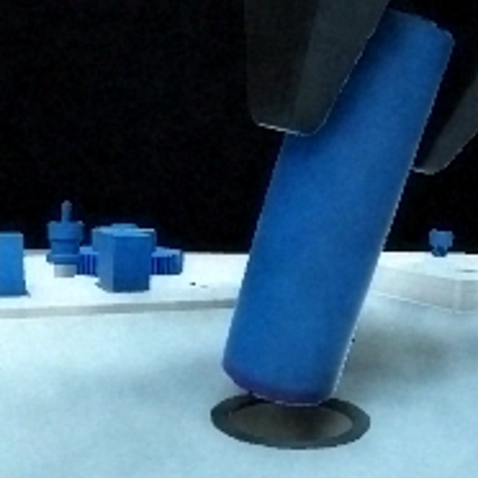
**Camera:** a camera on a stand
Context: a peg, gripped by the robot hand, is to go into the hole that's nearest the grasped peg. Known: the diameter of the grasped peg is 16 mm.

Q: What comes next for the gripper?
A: Swing the peg's rear end 13° left and 9° away from the camera, pivoting on its leading end. Move the peg 2.1 mm right and 1.9 mm towards the camera. Then slide it straight in.
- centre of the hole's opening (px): [291, 416]
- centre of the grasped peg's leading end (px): [277, 376]
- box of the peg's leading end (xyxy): [220, 349, 333, 408]
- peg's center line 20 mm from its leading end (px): [319, 238]
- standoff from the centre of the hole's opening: 5.1 mm
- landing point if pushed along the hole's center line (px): [276, 411]
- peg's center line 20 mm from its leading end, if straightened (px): [285, 229]
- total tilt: 16°
